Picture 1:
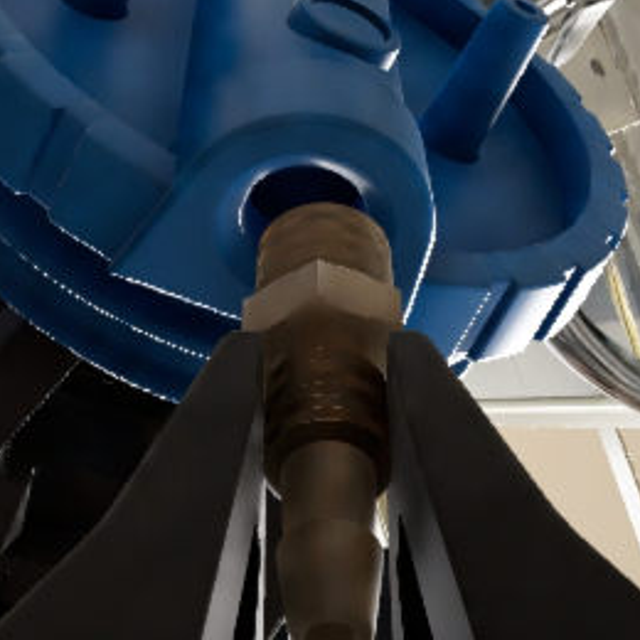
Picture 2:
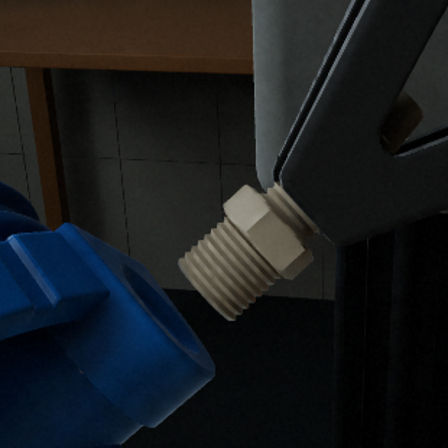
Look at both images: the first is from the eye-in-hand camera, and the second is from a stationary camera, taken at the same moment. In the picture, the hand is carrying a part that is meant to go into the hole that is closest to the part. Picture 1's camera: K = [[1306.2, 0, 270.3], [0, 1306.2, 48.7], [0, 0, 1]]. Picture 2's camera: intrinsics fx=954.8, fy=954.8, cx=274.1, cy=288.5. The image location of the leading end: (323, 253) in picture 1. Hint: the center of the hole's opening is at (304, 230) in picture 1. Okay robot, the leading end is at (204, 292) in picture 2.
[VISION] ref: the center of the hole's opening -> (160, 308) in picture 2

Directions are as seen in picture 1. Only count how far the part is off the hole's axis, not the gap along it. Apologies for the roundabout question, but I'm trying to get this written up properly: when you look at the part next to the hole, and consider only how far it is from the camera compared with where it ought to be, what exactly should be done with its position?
Move it farther from the camera
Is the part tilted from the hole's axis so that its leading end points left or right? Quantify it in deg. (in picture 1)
1 degree right
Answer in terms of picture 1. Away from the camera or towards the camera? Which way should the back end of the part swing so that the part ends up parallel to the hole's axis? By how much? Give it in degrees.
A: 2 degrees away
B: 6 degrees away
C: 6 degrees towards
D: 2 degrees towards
D
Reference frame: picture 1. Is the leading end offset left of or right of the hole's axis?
right
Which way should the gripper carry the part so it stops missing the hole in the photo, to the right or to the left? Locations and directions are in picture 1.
It should carry it to the left.
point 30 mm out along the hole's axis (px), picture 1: (308, 431)
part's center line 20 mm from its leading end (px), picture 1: (326, 394)
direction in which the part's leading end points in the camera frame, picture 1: [0.02, -0.48, 0.88]
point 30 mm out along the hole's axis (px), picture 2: (302, 187)
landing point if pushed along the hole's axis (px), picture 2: (169, 321)
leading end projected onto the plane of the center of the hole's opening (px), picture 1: (321, 212)
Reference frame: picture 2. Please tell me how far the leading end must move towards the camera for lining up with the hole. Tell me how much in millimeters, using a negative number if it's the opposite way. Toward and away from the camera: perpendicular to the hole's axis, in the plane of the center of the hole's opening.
-1.6
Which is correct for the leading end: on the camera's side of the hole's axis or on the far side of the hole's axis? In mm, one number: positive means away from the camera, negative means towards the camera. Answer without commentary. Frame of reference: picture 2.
-1.6
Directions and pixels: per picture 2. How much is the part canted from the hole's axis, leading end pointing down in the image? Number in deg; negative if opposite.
2
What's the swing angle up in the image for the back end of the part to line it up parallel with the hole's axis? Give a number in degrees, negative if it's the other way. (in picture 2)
-2
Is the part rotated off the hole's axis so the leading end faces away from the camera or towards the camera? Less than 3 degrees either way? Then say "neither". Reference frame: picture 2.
neither
